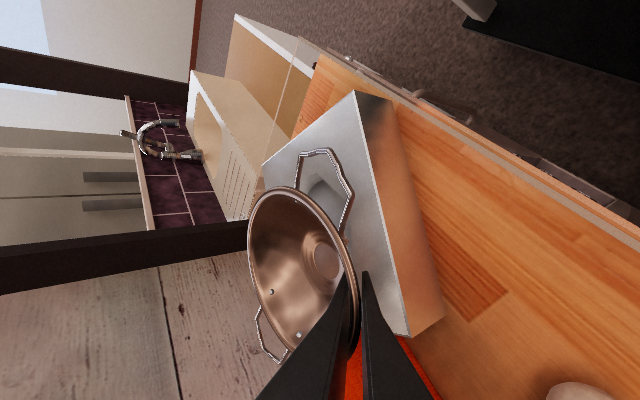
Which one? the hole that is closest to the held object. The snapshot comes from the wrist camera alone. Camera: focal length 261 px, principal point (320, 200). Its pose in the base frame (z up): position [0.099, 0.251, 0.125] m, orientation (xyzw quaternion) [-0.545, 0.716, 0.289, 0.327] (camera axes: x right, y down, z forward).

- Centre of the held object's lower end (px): (327, 261)
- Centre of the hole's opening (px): (311, 234)
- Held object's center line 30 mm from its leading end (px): (287, 276)
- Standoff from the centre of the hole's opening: 15.1 mm
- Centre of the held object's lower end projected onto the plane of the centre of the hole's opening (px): (344, 256)
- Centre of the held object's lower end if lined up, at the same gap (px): (295, 236)
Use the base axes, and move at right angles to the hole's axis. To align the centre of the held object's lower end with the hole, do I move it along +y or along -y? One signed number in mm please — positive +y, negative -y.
32.6
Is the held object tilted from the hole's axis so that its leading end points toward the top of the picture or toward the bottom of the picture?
Up
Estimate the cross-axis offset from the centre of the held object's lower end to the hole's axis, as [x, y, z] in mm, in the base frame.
[19.6, 32.6, 0.0]
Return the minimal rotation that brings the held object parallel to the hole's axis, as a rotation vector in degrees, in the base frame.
[0, 5, 0]
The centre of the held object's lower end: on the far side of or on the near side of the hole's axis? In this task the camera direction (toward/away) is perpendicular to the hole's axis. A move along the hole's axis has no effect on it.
Near side
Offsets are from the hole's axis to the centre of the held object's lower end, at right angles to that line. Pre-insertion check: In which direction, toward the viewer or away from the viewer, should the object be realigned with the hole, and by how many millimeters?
Away from the viewer, 32.2 mm
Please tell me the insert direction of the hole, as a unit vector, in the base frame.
[0.00, 0.00, -1.00]
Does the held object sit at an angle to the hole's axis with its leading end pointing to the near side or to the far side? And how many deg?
0°
